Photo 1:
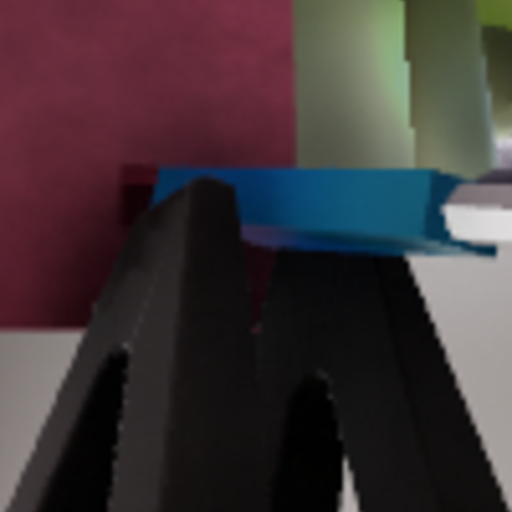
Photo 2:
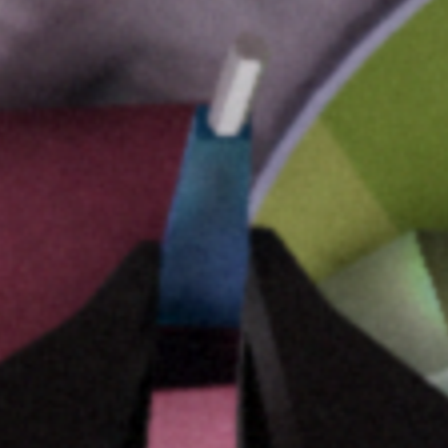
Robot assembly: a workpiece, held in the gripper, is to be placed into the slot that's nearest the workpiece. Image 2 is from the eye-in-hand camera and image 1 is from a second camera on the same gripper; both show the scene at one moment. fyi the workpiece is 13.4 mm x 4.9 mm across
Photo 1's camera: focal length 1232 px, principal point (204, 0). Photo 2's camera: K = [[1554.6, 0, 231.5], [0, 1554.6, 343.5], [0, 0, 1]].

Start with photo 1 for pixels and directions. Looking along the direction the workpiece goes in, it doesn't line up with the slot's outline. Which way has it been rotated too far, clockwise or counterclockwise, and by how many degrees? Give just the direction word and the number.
clockwise 11
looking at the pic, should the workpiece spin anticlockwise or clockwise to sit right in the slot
anticlockwise
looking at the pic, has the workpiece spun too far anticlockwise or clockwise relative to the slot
clockwise
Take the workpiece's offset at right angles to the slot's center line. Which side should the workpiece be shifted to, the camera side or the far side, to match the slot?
The camera side, 2.4 mm.
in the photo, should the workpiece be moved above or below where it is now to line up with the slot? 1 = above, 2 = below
1
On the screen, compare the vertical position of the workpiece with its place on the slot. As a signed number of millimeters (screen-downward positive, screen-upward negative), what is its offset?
+1.4 mm
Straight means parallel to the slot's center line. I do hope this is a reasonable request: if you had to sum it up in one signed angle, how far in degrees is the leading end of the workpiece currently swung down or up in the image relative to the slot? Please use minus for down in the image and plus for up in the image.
+5°
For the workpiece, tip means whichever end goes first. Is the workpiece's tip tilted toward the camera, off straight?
No.
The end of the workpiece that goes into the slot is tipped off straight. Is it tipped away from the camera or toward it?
away
